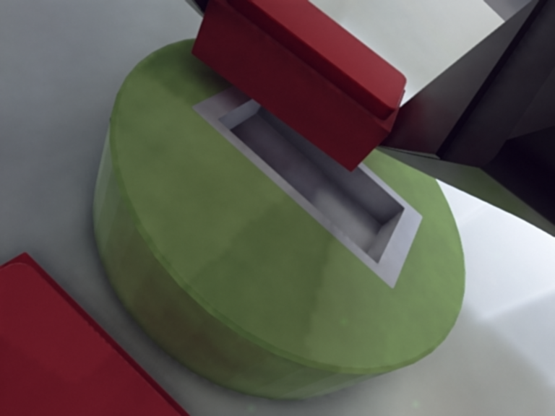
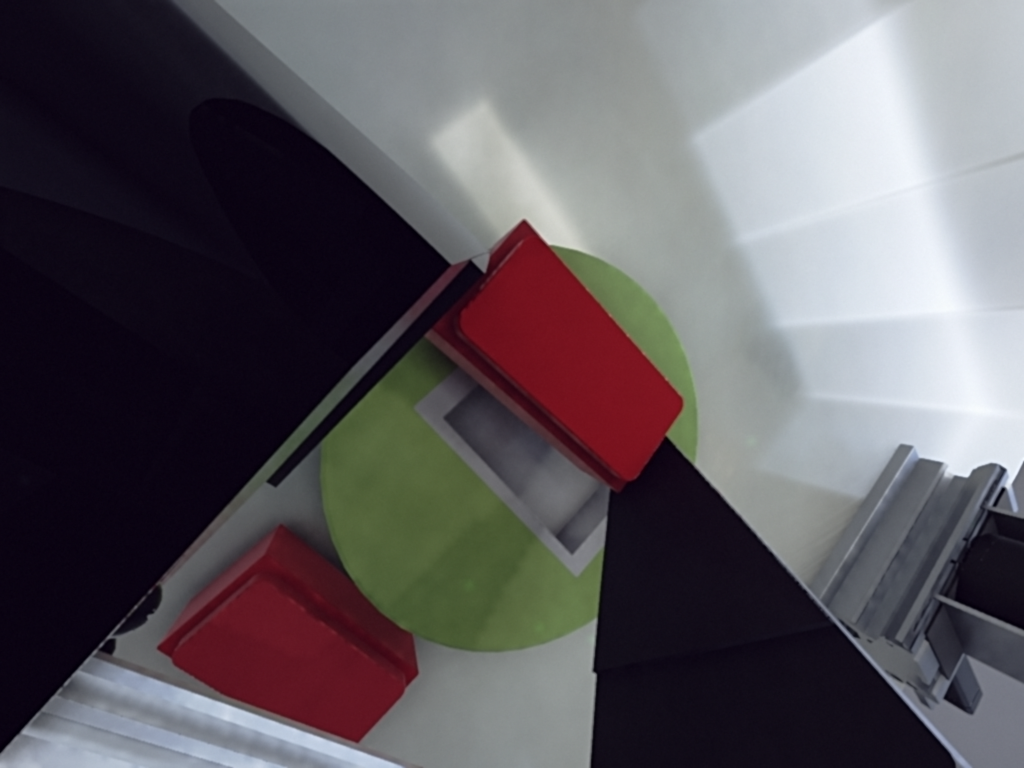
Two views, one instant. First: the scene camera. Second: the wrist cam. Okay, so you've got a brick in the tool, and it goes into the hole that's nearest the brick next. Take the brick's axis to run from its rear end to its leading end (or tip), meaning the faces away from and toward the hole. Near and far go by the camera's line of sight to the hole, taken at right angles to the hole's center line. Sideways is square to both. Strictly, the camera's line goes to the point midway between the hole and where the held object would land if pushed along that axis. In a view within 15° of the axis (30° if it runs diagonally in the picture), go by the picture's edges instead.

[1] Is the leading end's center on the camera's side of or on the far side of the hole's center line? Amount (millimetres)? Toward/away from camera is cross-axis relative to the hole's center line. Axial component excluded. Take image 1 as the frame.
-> 17.4 mm to the far side
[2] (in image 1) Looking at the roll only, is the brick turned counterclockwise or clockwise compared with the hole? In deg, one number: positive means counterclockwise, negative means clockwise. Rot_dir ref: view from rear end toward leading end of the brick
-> +8
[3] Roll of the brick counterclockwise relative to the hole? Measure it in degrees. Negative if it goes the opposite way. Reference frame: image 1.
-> +8
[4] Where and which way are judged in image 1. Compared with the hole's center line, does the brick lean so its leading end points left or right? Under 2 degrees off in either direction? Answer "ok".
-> ok
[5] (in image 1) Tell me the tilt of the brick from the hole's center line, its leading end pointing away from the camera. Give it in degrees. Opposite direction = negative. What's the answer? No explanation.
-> +1
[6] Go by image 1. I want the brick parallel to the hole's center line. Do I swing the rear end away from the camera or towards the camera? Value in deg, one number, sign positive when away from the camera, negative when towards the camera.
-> +1
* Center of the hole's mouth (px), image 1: [319, 167]
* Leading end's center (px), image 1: [289, 94]
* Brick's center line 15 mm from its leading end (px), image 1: [312, 59]
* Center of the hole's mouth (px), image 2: [549, 454]
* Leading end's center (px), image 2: [541, 365]
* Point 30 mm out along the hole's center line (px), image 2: [609, 488]
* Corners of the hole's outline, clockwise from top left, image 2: [442, 417], [524, 340], [634, 483], [572, 556]
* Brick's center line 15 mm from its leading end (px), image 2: [567, 367]
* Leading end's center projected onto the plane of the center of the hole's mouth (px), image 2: [534, 364]
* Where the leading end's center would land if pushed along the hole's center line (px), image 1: [283, 103]
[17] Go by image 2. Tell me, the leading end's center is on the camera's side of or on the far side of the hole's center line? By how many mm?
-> 14.6 mm to the camera's side
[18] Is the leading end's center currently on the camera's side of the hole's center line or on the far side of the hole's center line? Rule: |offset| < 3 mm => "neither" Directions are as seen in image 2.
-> Camera's side
